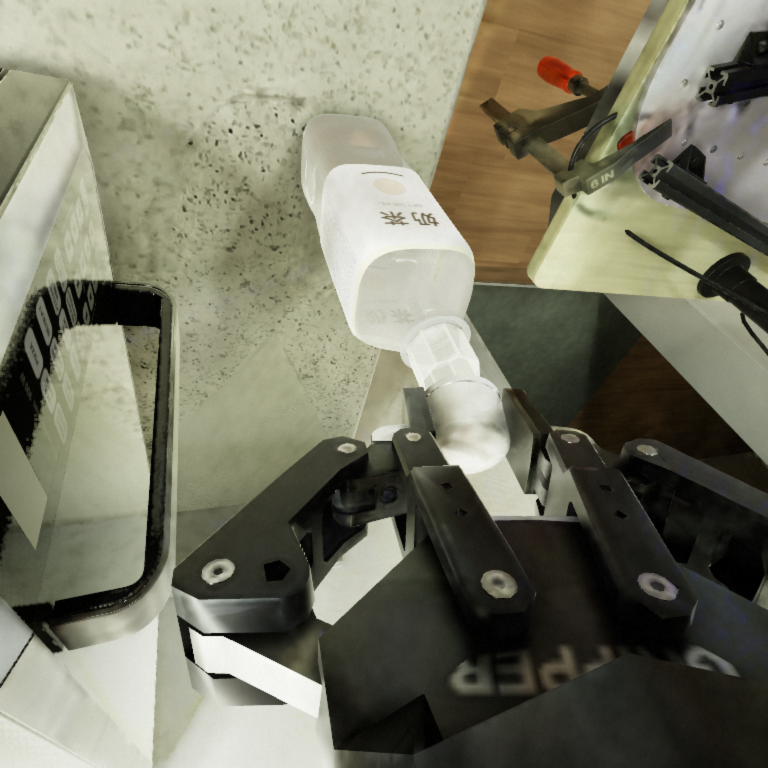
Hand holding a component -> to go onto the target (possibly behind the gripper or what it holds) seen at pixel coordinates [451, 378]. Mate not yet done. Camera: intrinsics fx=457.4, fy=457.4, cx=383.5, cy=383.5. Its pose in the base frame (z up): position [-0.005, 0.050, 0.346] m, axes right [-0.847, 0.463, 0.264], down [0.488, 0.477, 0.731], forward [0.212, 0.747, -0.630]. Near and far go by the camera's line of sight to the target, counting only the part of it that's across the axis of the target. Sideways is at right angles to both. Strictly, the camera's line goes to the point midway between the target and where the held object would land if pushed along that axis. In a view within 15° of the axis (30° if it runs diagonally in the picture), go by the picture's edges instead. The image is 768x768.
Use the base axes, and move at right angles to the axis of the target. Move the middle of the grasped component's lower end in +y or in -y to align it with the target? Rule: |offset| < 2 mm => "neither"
+y
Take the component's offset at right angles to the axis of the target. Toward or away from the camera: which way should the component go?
Away from the camera
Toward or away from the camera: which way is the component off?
Toward the camera
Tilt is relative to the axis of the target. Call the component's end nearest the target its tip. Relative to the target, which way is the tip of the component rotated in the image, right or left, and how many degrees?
Right, 13 degrees
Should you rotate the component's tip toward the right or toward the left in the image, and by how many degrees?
Toward the left, 13°
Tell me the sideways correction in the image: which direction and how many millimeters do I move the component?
Right, 1.3 mm
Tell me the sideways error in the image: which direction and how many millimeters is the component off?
Left, 1.3 mm
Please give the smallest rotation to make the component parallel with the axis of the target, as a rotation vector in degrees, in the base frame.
[-10, -12, 0]
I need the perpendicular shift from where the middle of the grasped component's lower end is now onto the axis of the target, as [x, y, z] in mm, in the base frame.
[-1.0, 2.5, 0.0]
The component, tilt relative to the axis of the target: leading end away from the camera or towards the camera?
Away
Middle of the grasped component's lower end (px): x=459, y=403
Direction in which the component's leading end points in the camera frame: [0.00, -0.72, 0.70]
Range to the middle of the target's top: 18.6 cm
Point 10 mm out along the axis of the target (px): x=460, y=397
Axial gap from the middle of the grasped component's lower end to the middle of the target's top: 13.9 mm
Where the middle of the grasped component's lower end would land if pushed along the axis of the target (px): x=446, y=376
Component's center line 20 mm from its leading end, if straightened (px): x=480, y=446
